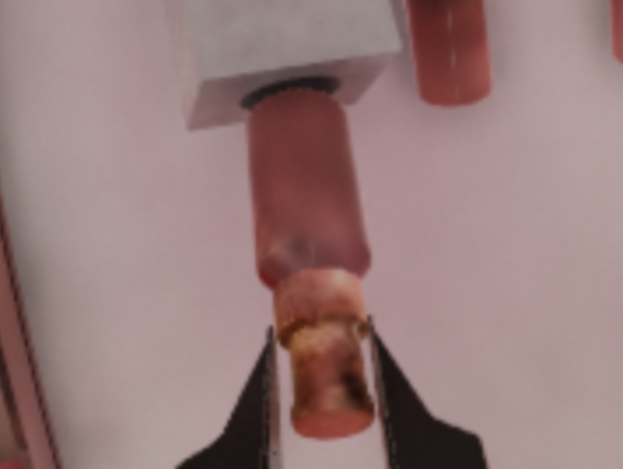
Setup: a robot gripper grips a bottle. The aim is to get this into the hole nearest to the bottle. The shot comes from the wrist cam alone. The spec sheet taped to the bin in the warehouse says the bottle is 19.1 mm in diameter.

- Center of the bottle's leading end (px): (295, 118)
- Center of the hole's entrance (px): (290, 94)
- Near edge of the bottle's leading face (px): (290, 84)
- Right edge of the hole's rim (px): (343, 82)
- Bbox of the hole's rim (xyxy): [238, 75, 342, 110]
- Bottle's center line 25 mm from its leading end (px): (310, 232)
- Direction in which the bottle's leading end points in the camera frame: [-0.10, -0.75, 0.65]
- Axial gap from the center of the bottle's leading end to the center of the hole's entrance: 6 mm
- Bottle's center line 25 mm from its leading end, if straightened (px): (325, 251)
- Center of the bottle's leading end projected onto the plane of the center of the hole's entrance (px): (289, 88)
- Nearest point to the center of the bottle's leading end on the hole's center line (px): (297, 123)
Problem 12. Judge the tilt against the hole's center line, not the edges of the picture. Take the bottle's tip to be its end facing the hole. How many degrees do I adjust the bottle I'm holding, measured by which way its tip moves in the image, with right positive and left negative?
-4°
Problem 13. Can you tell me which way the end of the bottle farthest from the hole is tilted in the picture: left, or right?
Left
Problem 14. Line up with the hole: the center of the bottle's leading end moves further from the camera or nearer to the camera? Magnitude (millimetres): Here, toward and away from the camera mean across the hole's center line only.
Hard to tell from this view: somewhere between 4 mm nearer and 7 mm further. A closer look or another angle would help.
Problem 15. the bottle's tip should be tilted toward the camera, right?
yes
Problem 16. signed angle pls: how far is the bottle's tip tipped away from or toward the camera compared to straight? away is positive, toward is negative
+27°
